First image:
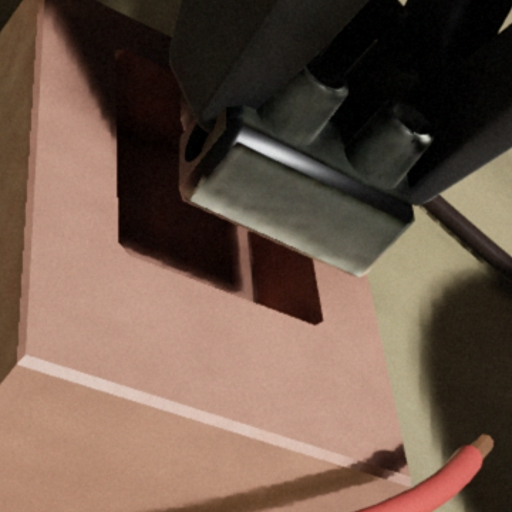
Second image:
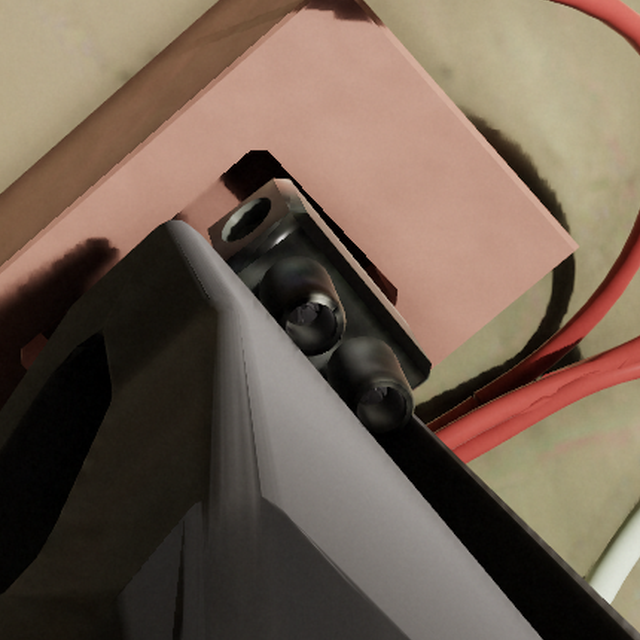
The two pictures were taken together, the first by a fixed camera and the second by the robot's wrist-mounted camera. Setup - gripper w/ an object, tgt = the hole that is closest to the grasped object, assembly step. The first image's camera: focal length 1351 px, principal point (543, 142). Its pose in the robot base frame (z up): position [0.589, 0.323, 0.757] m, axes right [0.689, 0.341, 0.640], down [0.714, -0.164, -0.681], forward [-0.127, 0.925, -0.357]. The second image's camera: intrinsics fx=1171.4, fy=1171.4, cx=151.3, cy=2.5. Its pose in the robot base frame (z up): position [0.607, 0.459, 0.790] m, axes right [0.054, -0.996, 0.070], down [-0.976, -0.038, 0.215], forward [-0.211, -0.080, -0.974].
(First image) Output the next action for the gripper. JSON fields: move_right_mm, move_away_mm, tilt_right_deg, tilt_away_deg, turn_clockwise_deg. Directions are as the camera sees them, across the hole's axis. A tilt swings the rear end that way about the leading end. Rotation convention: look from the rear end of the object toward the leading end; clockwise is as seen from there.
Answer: {"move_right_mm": -1.7, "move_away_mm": 0.2, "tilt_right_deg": 0, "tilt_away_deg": 1, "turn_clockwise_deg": -4}

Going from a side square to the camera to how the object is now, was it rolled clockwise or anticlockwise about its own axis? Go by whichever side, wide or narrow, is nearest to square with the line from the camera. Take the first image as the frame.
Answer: anticlockwise
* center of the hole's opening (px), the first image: (215, 181)
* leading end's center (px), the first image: (265, 147)
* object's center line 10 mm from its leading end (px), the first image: (320, 80)
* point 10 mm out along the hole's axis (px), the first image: (269, 115)
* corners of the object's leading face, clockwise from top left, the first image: (177, 19), (338, 103), (362, 288), (172, 203)
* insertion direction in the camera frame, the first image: [-0.64, 0.68, 0.36]
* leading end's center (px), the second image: (216, 345)
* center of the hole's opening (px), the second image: (210, 326)
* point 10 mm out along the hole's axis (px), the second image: (222, 378)
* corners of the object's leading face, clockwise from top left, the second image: (20, 367), (280, 166), (408, 323), (156, 513)
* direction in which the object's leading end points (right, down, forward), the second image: [-0.08, -0.22, 0.97]
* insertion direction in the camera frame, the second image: [-0.07, -0.21, 0.97]
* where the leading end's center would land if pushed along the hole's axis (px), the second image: (208, 311)
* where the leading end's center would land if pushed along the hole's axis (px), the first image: (228, 192)
